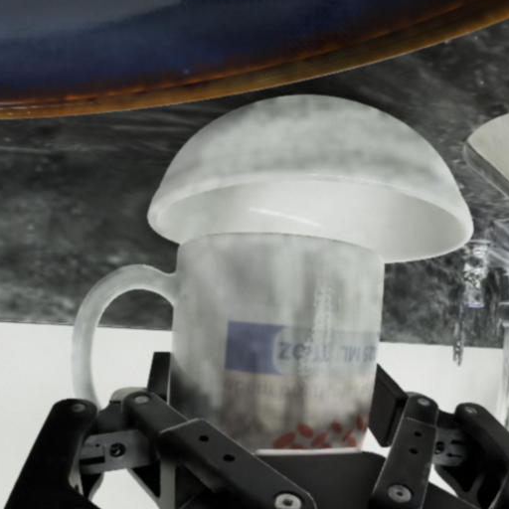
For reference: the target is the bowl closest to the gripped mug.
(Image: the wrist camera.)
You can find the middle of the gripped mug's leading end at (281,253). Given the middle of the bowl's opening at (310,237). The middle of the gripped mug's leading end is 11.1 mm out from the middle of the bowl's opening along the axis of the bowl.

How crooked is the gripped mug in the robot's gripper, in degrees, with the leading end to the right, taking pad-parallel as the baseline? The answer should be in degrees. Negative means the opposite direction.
2
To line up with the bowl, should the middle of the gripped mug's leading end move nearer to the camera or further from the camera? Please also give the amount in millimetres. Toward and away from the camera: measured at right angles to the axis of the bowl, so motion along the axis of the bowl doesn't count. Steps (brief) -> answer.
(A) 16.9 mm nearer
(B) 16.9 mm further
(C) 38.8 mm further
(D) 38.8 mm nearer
Leading end at (281,253), bowl at (310,237)
Gap along the axis ≈ 11.1 mm
Pushed straight in, it lands at (282,226)
Its miss has a component of 9.8 px nearer to the camera
Scale that way ≈ 0.58 px/mm
Offset = 9.8 / 0.58 = 16.9 mm
So: B
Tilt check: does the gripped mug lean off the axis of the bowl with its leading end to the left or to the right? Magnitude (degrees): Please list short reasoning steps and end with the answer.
Leading end at (281,253)
50 mm back along its center line: (271,378)
If it were straight, that would be at (273,379)
The difference has a component of 2.4 px to the left
At about 2.49 px/mm, that's 2.4 / 2.49 = 1.0 mm
Its rear end leans asin(1.0 / 50) = 1° that way, so its leading end points to the right
So: Right, 1 degree
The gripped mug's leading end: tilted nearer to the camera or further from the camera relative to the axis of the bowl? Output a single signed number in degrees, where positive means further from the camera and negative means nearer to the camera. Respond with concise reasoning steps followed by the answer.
If it were straight, the gripped mug would be seen about 79° from end-on
It's seen about 81° from end-on
Its rear end leans 81 - 79 = 2° further from the camera, so its leading end points nearer to the camera
So: -2
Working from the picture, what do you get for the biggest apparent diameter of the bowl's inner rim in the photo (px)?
308 px
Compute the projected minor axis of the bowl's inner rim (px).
80 px
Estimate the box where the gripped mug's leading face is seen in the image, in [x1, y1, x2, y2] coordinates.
[179, 231, 383, 267]
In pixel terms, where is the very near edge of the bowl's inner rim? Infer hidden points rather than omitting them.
(319,181)
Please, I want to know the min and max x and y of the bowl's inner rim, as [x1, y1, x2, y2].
[157, 181, 464, 263]
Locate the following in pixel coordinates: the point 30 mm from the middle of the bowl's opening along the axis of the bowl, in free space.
(308,304)
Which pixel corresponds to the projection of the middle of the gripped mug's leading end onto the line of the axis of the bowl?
(310,261)
